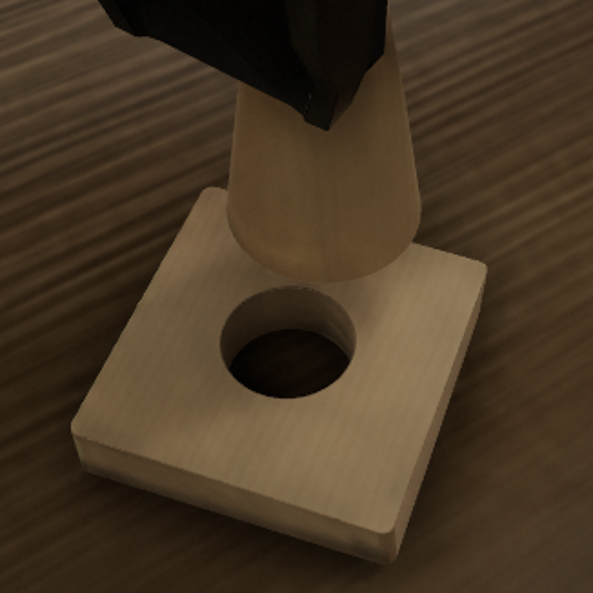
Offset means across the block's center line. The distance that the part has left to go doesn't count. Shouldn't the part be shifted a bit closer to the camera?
Yes

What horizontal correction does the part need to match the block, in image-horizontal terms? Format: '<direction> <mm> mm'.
left 5.3 mm

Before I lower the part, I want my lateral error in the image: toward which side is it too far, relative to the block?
The right.

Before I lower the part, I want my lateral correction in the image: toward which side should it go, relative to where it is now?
The left.
